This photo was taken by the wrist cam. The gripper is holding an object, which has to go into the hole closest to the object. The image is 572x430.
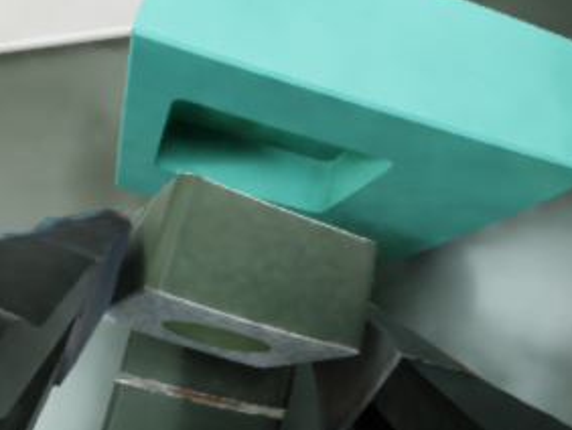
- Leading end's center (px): [242, 230]
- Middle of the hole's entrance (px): [259, 166]
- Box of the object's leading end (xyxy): [125, 160, 381, 277]

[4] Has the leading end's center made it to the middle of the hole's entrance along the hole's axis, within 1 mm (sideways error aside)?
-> No
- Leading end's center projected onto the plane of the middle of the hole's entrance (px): [258, 165]

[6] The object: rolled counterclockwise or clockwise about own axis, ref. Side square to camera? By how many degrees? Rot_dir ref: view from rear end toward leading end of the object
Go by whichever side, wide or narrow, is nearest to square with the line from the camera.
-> Clockwise, 20°

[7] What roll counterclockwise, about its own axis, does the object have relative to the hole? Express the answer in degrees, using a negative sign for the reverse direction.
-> -10

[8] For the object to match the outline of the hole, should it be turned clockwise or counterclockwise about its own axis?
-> Counterclockwise

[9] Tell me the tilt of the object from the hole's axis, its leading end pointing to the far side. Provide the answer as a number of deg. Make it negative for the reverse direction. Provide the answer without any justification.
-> 7

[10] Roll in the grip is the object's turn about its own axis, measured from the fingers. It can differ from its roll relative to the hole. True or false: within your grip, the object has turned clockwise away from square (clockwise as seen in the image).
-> True

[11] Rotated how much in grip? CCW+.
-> -8°
